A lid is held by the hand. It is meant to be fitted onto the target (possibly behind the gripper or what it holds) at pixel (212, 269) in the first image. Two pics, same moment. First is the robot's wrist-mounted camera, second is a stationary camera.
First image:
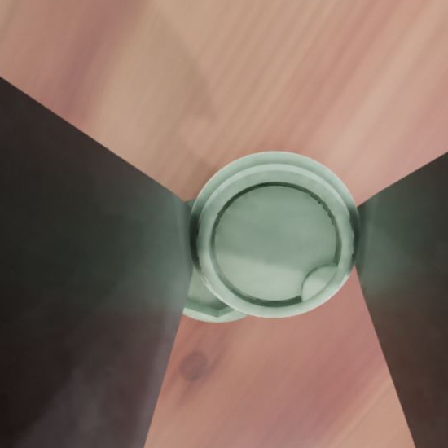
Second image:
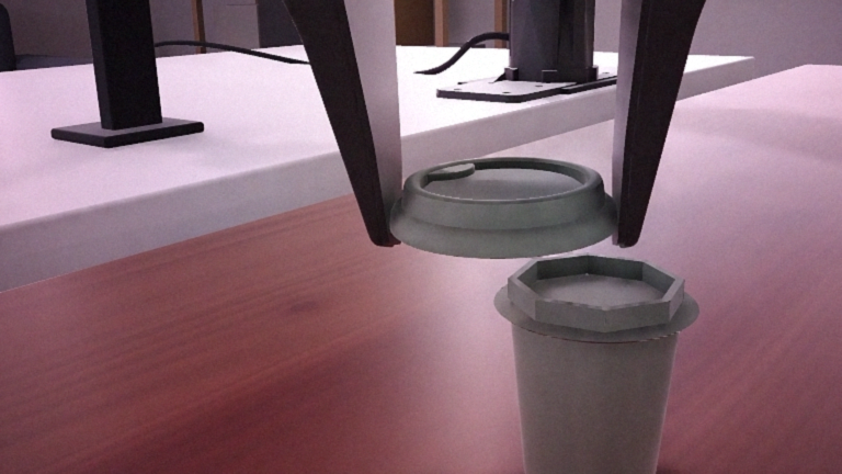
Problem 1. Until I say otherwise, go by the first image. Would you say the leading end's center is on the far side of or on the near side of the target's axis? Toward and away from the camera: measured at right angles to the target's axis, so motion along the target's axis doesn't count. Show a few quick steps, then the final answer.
The first image: leading end at (274, 236), target at (212, 269)
The second image: leading end at (502, 222), target at (595, 278)
Let g be the gap along the axis, d the offset away from the first image's camera, and s the offset to the right in the first image
s ≈ 12.5 mm
In the first image it looks -10.4 mm out along the axis: 0.43 g + 0.9 d - 0.12 s = -10.4
In the second image it looks 8.3 mm out along the axis: 0.95 g + 0.32 d + 0.04 s = 8.3
Solving: g = 13.8 mm, d = -16.5 mm
Answer: Near side

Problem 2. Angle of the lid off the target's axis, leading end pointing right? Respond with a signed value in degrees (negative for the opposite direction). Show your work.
Leading end at (274, 236)
10 mm back along its center line: (276, 252)
If it were straight, that would be at (275, 253)
The difference has a component of 0.8 px right
At about 5.27 px/mm, that's 0.8 / 5.27 = 0.2 mm
Its back end leans asin(0.2 / 10) = 1° that way, so its leading end points left
Answer: -1

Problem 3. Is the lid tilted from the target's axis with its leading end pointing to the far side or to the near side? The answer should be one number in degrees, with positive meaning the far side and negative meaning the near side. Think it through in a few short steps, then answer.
Leading end at (274, 236)
10 mm back along its center line: (276, 252)
If it were straight, that would be at (275, 253)
The difference has a component of 1.3 px to the near side
At about 4.94 px/mm, that's 1.3 / 4.94 = 0.3 mm
Its back end leans asin(0.3 / 10) = 2° that way, so its leading end points to the far side
Answer: 2
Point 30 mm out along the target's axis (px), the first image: (190, 335)
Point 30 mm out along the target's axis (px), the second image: (601, 107)
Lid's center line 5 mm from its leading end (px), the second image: (502, 191)
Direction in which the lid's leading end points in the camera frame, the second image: [0.05, 0.95, 0.30]
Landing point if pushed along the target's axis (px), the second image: (502, 304)
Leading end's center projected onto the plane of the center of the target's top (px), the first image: (274, 216)

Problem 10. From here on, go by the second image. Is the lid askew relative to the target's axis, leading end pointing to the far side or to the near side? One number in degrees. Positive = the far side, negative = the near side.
1

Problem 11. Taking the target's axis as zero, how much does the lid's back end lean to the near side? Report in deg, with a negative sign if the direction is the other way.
1
